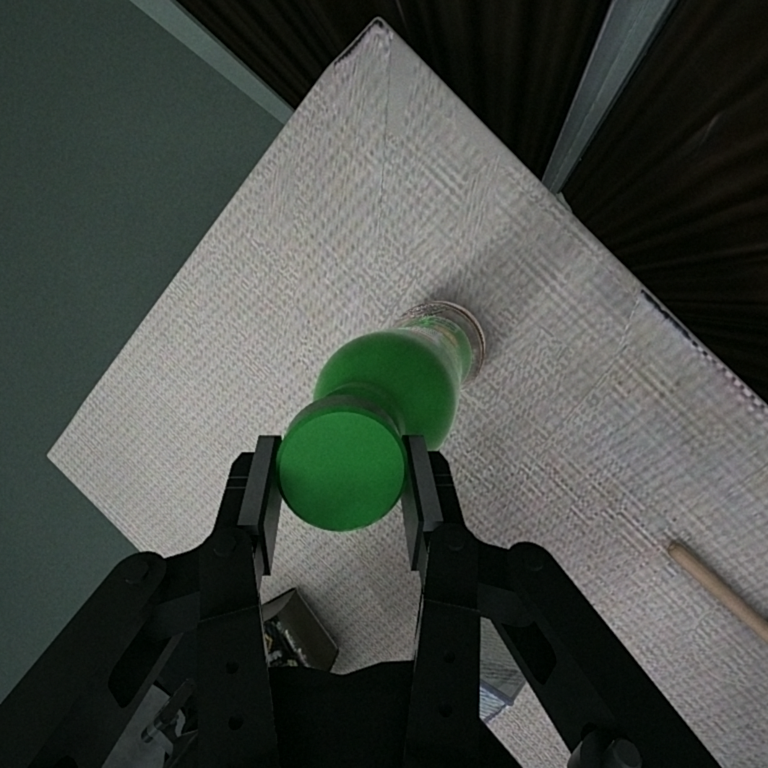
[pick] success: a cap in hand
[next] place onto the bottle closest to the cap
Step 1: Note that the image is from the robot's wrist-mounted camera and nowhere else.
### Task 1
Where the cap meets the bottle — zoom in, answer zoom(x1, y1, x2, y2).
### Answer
zoom(250, 350, 450, 550)
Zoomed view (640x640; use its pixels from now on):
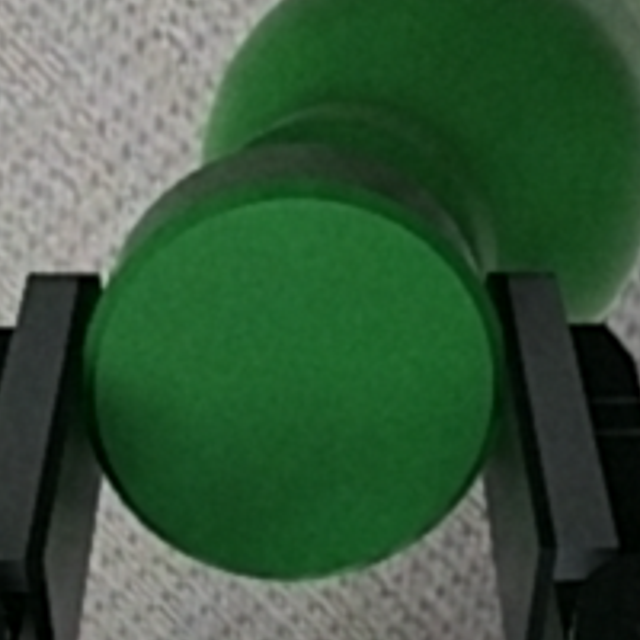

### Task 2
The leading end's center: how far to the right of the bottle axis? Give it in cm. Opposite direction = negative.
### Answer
-0.01

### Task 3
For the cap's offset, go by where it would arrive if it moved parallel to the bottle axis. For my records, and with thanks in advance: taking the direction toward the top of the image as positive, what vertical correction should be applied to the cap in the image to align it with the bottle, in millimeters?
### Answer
+3.0 mm

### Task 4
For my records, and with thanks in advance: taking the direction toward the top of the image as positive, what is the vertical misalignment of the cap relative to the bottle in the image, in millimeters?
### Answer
-3.0 mm

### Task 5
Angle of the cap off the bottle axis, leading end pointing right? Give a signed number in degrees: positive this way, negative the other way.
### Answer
-18
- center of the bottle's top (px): (323, 273)
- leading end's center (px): (295, 329)
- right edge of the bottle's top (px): (471, 284)
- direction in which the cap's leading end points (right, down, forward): [-0.09, -0.19, 0.98]
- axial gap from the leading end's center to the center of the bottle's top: 1.01 cm
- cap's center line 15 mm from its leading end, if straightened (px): (246, 381)
